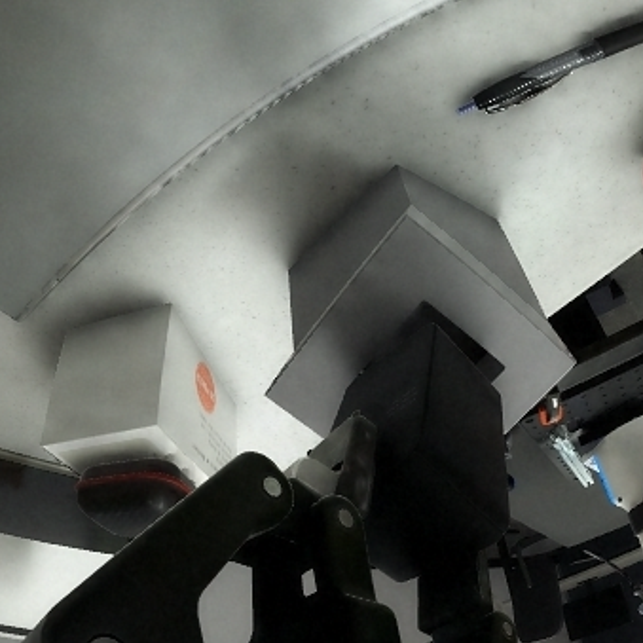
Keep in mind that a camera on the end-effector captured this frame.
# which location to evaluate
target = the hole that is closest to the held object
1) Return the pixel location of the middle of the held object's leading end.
(423, 384)

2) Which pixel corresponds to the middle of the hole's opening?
(424, 379)

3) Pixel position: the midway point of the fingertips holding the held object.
(401, 484)

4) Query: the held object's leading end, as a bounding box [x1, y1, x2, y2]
[352, 320, 495, 439]

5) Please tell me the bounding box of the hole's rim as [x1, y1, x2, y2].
[343, 298, 506, 450]

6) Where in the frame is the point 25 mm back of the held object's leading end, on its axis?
(418, 423)

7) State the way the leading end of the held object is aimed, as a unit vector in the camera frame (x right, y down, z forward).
[0.12, -0.52, 0.84]

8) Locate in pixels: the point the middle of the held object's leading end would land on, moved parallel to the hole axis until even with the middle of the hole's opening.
(423, 380)

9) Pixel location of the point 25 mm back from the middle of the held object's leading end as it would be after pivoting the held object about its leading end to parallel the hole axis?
(422, 414)

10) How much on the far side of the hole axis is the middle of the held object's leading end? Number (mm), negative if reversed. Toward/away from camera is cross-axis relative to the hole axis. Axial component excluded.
0.2

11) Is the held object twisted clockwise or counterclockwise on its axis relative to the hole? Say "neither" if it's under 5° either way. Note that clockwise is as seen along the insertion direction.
Clockwise

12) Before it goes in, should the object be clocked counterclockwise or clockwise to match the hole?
counterclockwise

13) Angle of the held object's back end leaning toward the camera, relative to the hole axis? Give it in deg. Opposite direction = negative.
-9

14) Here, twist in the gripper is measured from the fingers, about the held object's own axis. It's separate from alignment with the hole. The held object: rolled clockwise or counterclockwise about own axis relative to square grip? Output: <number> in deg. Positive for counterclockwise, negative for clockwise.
-1

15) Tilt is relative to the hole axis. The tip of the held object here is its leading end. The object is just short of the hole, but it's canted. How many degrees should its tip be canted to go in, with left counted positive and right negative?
+3°

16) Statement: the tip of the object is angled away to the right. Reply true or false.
true
